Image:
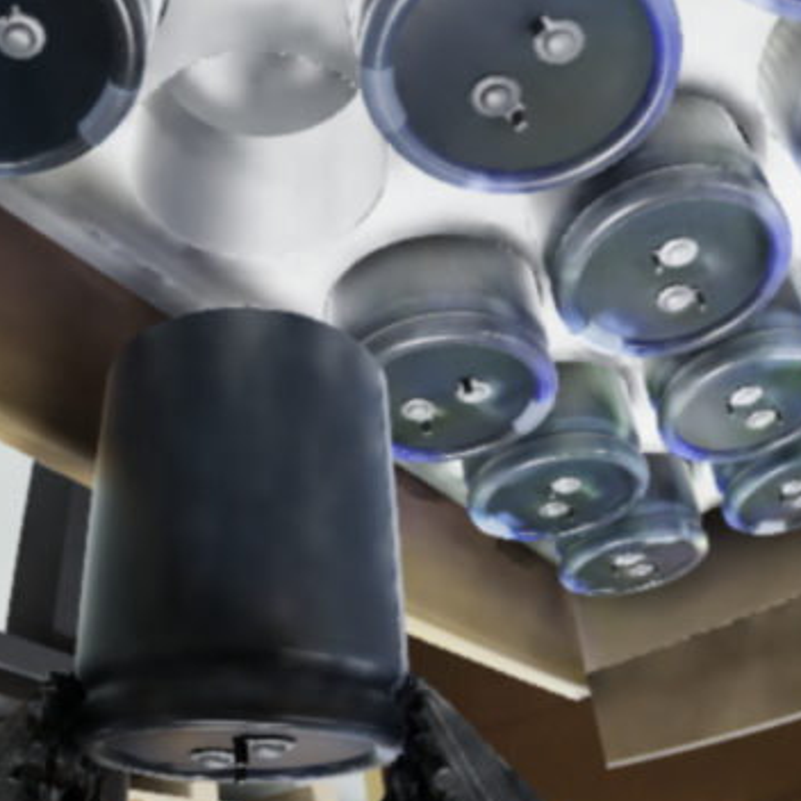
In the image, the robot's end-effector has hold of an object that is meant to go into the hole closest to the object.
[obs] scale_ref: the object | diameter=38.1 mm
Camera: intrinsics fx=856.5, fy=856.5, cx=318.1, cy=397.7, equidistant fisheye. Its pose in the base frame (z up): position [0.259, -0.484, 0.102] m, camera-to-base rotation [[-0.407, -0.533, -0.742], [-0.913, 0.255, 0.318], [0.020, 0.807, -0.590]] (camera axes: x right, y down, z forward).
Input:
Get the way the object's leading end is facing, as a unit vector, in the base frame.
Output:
[0.03, -0.01, -1.00]
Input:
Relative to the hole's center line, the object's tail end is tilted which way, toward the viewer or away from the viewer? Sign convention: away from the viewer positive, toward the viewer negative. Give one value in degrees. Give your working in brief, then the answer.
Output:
If it were straight, the object would be seen about 53° from end-on
It's seen about 55° from end-on
Its tail end leans 55 - 53 = 2° away from the viewer, so its leading end points toward the viewer
Answer: +2
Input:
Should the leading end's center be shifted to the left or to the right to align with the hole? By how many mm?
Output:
0.0 mm
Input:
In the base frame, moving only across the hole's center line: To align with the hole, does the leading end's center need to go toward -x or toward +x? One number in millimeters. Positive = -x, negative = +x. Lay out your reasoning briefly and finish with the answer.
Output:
Move to the right ≈ 0.0 mm, along [-0.49, -0.87, 0.00]
Move away from the viewer ≈ -14.2 mm, along [-0.87, 0.49, 0.00]
x: 0.0 × -0.49 + -14.2 × -0.87 = 12.4 mm
Answer: -12.4
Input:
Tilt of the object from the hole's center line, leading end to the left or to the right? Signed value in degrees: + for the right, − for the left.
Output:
0
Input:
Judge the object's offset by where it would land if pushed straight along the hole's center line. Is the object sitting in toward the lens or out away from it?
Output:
out
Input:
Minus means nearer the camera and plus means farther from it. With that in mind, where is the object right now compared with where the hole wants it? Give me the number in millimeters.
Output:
+14.2 mm
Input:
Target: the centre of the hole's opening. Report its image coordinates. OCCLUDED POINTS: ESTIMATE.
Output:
(257,165)
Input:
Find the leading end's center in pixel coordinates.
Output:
(246,390)
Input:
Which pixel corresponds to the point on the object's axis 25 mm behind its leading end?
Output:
(243,558)
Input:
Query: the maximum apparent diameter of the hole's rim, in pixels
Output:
261 px
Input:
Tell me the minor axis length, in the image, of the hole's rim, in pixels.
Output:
204 px
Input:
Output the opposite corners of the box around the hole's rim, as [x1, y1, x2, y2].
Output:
[126, 54, 387, 258]
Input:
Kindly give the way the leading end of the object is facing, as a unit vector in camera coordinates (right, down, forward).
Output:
[-0.03, -0.83, 0.56]
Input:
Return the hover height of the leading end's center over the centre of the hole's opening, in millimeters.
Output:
31.5 mm
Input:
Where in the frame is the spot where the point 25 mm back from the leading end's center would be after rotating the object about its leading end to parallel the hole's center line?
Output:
(241,555)
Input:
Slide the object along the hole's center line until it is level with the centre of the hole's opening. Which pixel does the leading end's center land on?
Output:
(253,233)
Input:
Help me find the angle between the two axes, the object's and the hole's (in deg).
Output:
2 deg
